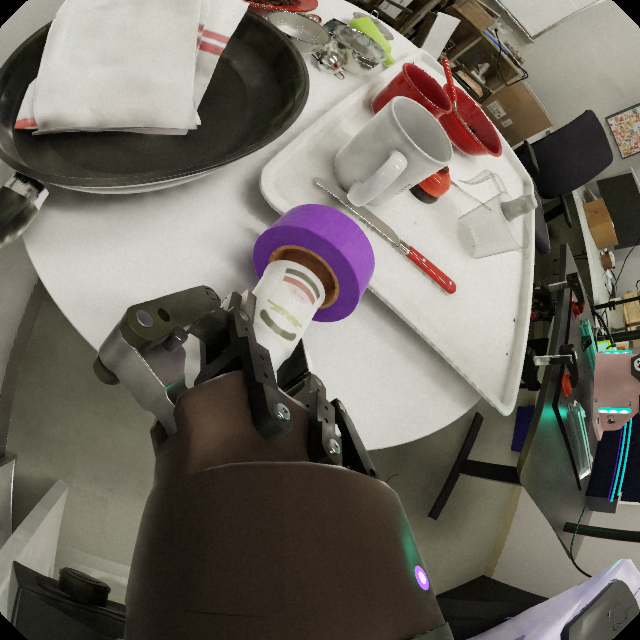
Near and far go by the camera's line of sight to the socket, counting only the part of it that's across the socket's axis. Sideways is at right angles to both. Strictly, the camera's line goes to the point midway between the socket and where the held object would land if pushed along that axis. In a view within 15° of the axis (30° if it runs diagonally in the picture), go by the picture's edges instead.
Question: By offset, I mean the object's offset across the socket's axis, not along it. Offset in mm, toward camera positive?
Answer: -5 mm
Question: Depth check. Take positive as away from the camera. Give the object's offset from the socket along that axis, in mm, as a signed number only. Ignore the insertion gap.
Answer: +5
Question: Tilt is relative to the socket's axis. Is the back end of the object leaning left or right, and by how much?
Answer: Right, 5°
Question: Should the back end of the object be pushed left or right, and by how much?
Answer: Left, 5°
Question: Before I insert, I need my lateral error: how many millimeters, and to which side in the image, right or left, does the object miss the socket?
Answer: 2 mm, left
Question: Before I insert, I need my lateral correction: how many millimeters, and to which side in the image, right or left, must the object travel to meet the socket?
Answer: 2 mm, right
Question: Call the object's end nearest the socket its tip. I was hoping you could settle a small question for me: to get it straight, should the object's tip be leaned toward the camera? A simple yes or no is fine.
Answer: No
